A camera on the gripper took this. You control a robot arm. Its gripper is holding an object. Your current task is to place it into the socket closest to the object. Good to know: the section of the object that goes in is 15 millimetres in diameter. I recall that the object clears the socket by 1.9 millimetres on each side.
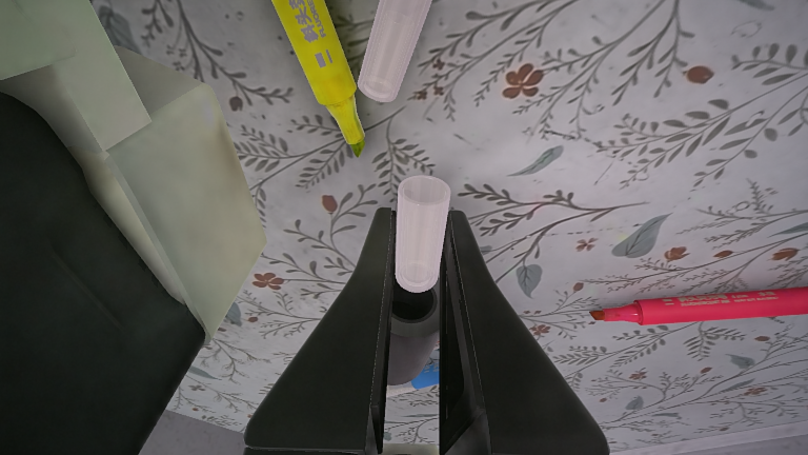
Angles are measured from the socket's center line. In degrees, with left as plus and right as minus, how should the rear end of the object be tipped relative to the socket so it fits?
-10°
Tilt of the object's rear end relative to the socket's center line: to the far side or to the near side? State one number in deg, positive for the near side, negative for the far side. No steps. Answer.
-3
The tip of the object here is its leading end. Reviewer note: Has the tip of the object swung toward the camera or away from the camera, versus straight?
The tip has swung 3° toward the camera.
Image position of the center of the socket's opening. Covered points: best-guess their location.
(408, 297)
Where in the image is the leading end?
(416, 276)
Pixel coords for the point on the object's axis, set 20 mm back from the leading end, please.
(420, 232)
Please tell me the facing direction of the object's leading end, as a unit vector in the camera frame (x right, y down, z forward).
[-0.04, 0.76, 0.65]
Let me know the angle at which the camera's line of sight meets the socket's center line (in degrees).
36
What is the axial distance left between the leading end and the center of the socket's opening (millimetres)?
12.5
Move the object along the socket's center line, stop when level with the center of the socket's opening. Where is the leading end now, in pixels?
(409, 296)
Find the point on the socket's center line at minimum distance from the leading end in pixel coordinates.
(415, 276)
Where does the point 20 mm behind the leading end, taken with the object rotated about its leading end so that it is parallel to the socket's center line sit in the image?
(429, 238)
